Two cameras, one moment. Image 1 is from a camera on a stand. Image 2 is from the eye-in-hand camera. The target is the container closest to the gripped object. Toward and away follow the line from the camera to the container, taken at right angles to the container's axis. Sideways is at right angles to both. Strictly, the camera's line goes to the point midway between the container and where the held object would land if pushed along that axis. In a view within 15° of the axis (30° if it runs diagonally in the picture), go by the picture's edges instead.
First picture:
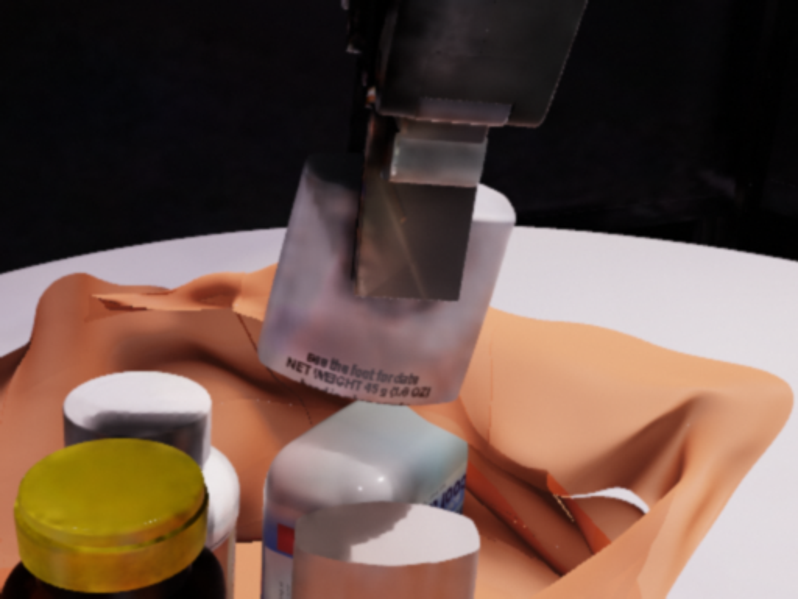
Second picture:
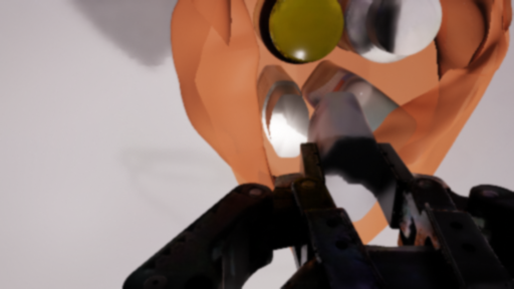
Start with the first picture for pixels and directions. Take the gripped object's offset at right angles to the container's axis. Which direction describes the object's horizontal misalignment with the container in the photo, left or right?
Left
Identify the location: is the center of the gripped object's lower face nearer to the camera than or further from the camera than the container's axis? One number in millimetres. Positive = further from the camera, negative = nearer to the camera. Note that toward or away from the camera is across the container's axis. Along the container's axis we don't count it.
19
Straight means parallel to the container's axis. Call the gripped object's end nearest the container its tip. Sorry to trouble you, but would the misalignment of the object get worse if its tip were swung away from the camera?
Yes
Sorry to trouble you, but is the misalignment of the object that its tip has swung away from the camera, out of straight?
Yes
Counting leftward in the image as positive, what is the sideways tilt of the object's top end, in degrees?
-11°
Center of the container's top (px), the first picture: (387, 531)
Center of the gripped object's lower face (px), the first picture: (359, 366)
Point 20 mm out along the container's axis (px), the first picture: (394, 451)
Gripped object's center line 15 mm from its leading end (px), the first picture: (375, 308)
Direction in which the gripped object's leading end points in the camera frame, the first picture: [-0.26, 0.87, 0.42]
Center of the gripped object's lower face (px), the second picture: (335, 132)
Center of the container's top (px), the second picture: (290, 127)
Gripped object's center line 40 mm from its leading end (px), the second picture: (347, 176)
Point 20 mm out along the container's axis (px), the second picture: (295, 138)
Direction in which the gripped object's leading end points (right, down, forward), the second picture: [0.04, -0.51, 0.86]
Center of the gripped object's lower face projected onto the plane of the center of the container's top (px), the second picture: (322, 115)
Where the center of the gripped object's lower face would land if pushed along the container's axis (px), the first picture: (350, 484)
